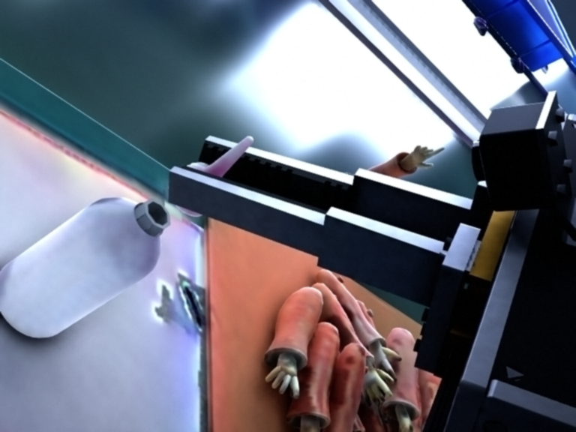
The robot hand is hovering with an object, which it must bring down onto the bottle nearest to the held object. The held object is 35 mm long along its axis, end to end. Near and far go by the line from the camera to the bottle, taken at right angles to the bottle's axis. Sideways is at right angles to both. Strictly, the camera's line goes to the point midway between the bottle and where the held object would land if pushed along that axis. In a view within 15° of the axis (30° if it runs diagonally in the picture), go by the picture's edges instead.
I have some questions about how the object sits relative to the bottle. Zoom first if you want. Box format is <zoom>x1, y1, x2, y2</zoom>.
<zoom>130, 40, 350, 260</zoom>
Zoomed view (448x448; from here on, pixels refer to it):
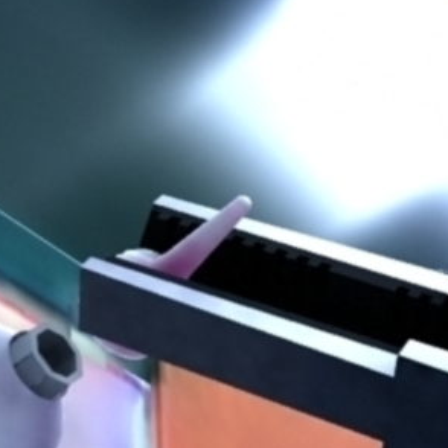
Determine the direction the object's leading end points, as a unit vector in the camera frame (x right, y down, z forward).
[-0.67, 0.55, 0.50]
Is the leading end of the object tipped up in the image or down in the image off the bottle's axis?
Down
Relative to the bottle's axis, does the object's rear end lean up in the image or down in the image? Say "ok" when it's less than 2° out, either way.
Up
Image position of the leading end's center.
(116, 322)
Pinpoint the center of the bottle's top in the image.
(56, 353)
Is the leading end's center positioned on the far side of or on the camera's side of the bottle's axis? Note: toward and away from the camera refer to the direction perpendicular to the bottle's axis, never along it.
Far side
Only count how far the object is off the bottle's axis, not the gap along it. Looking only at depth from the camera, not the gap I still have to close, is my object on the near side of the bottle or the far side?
It's on the far side.
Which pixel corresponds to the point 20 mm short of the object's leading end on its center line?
(187, 254)
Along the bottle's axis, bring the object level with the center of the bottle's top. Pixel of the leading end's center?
(64, 357)
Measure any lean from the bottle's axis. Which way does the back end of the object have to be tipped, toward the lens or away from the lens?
Away from the lens
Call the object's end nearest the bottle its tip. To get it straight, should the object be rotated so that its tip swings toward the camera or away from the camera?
Toward the camera
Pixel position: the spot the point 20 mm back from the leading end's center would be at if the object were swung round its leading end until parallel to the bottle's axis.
(198, 264)
